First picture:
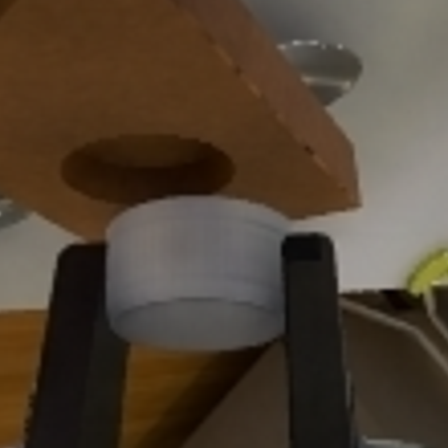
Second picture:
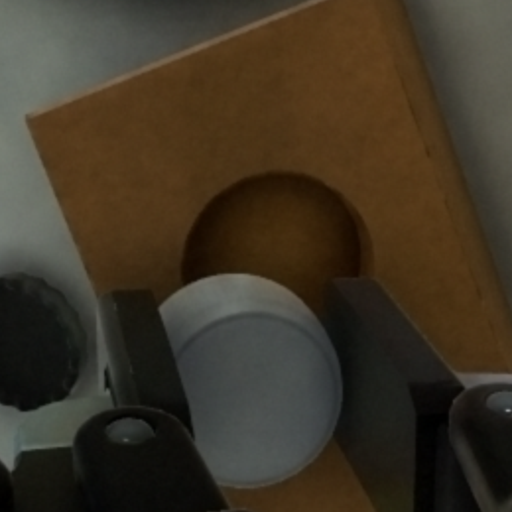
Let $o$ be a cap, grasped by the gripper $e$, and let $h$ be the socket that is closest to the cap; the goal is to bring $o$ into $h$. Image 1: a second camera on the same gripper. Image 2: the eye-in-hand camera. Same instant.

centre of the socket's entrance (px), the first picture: [148, 173]
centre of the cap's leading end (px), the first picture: [201, 236]
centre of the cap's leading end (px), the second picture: [230, 368]
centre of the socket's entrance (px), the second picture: [278, 268]
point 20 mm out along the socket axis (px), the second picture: [308, 294]
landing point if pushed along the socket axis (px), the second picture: [214, 341]
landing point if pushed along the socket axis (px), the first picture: [200, 140]

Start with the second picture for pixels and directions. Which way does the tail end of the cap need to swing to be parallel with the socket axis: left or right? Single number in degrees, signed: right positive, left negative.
-2

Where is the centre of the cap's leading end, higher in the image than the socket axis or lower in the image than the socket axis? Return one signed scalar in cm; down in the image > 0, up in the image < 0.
1.16

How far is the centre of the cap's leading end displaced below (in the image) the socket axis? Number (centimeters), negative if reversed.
1.16

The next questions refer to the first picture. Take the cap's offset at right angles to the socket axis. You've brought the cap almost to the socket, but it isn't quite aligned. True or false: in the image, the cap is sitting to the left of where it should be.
False

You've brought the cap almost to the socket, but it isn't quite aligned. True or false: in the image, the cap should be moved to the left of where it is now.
True
